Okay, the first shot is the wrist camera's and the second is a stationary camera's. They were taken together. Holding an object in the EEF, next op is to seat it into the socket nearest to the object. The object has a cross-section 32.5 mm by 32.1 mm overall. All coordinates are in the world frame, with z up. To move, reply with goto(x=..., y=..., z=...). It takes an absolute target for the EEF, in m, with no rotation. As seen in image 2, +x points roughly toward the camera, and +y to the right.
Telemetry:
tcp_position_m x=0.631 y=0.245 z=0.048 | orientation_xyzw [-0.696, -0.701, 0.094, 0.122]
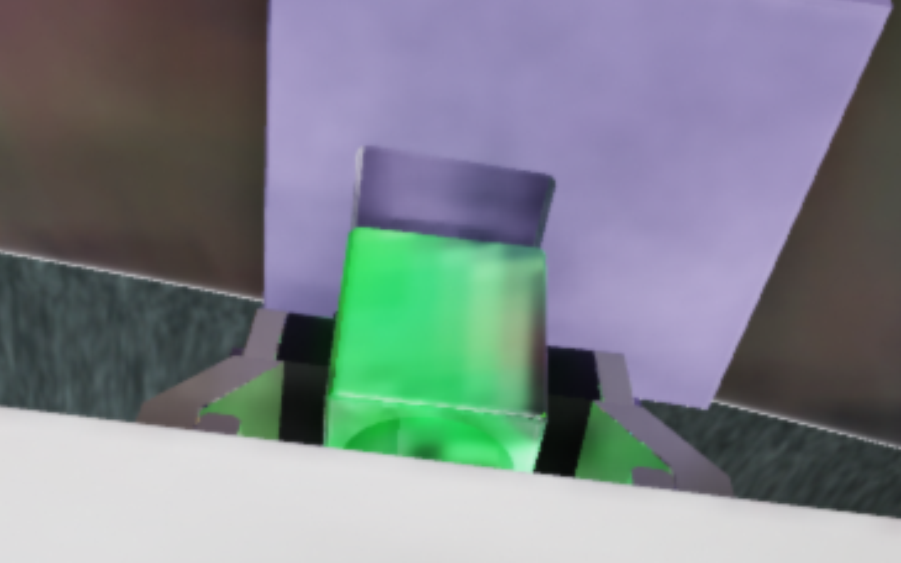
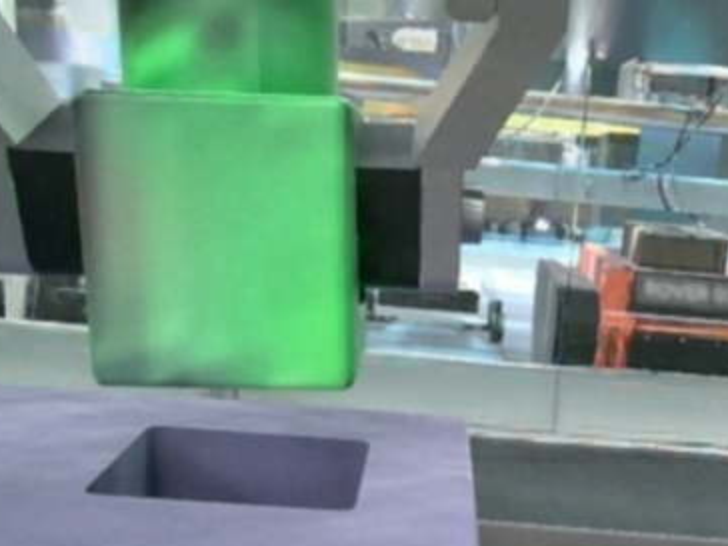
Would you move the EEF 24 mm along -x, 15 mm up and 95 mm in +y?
goto(x=0.607, y=0.340, z=0.063)
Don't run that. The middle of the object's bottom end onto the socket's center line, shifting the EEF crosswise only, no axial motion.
goto(x=0.634, y=0.246, z=0.048)
